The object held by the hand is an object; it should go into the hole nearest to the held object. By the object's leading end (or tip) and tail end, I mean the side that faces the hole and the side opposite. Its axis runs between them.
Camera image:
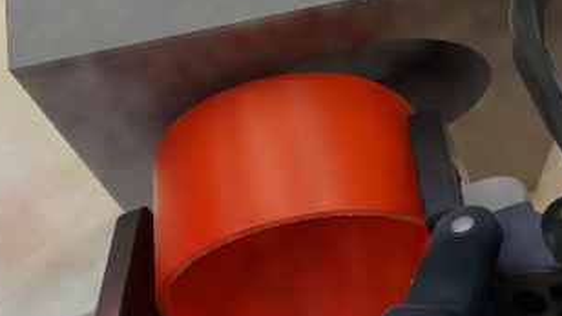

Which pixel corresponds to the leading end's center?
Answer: (288, 146)
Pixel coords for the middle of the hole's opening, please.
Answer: (362, 107)
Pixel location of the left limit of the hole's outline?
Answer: (230, 136)
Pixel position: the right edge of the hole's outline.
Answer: (491, 77)
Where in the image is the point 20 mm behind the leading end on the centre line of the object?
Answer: (301, 225)
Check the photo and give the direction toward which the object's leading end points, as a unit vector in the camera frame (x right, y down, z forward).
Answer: [-0.19, -0.78, 0.60]
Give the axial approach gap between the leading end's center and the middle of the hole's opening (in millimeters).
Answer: 6.0
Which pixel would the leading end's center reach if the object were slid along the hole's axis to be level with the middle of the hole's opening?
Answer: (283, 122)
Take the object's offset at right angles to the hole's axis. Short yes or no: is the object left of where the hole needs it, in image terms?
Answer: Yes
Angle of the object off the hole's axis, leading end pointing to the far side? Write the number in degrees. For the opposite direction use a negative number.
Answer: 9
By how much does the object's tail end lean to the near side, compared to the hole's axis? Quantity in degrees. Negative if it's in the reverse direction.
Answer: 9
